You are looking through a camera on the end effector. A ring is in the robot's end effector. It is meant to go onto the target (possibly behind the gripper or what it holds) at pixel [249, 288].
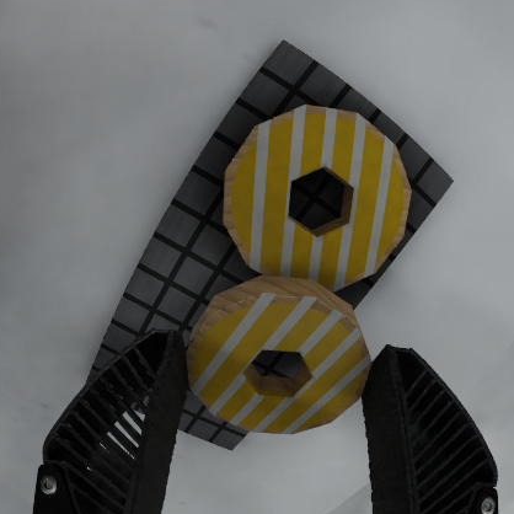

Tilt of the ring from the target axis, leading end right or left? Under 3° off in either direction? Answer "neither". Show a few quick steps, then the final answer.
Leading end at x=278, y=353
10 mm back along its center line: x=278, y=374
If it were straight, that would be at x=281, y=372
The difference has a component of 4.0 px left
At about 3.4 px/mm, that's 4.0 / 3.4 = 1.2 mm
Its rear end leans asin(1.2 / 10) = 7° that way, so its leading end points right
Answer: right
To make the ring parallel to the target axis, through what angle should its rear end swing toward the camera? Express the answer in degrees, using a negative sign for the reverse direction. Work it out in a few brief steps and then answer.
If it were straight, the ring would be seen about 34° from end-on
It's seen about 39° from end-on
Its rear end leans 39 - 34 = 5° away from the camera, so its leading end points toward the camera
Answer: 5
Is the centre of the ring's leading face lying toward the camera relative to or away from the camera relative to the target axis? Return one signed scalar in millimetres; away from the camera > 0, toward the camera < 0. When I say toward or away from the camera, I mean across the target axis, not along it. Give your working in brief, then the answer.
Leading end at x=278, y=353, target at x=249, y=288
Gap along the axis ≈ 14.7 mm
Pushed straight on, it lands at x=273, y=330
Its miss has a component of 45.9 px away from the camera
Scale that way ≈ 2.62 px/mm
Offset = 45.9 / 2.62 = 17.5 mm
Answer: 17.5
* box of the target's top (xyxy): [83, 38, 455, 452]
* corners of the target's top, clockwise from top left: x=283, y=38, x=455, y=181, x=232, y=452, x=83, y=386
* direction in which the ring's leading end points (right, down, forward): [0.03, -0.57, 0.82]
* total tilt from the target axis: 8°
